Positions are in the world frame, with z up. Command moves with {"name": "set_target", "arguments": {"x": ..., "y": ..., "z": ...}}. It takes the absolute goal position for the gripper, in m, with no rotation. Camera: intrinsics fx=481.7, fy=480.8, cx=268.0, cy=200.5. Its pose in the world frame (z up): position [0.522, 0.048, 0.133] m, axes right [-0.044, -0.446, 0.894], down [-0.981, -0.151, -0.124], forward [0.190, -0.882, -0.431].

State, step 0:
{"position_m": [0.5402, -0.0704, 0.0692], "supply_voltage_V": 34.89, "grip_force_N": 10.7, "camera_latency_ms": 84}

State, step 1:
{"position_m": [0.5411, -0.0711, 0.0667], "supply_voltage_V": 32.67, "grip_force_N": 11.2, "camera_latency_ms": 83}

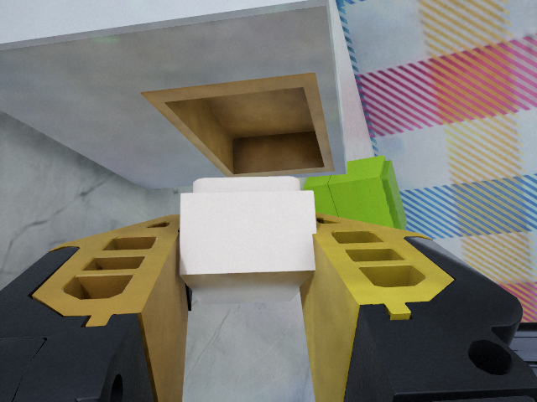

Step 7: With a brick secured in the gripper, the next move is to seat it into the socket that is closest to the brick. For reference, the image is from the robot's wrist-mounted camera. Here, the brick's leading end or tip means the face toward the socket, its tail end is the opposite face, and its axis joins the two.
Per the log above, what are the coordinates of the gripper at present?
[0.5411, -0.0711, 0.0667]

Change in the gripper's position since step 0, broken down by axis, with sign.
[0.0009, -0.0007, -0.0025]

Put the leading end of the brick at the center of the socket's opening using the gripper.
{"name": "set_target", "arguments": {"x": 0.5623, "y": -0.0717, "z": 0.0723}}

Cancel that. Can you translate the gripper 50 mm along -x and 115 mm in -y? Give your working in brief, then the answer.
Now at [0.5411, -0.0711, 0.0667]
Move by [-0.0500, -0.1150, 0.0000]
x: 0.5411 - 0.0500 = 0.4911
y: -0.0711 - 0.1150 = -0.1861
z: 0.0667 + 0.0000 = 0.0667
Answer: {"name": "set_target", "arguments": {"x": 0.4911, "y": -0.1861, "z": 0.0667}}

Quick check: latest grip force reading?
11.2 N
